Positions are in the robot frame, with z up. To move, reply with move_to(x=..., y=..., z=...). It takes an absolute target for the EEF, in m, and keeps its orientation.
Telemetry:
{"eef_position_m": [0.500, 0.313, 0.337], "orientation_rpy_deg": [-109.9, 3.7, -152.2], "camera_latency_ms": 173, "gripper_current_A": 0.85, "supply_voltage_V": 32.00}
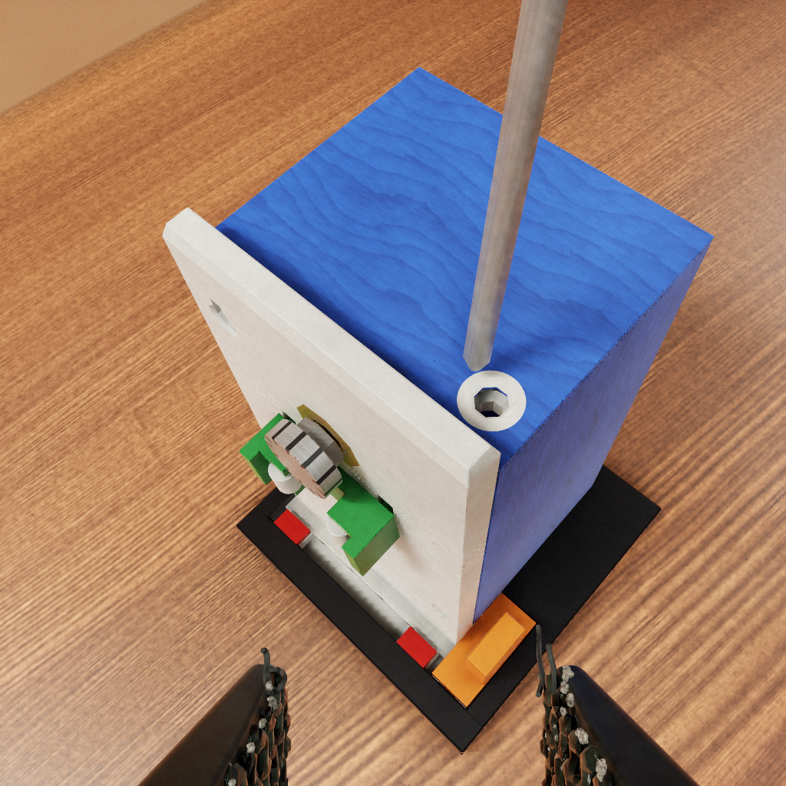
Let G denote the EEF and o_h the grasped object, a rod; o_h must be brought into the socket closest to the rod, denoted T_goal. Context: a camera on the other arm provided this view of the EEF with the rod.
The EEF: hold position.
move_to(x=0.500, y=0.313, z=0.337)

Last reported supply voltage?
32.00 V

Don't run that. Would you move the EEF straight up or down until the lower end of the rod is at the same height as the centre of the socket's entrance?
move_to(x=0.500, y=0.313, z=0.332)
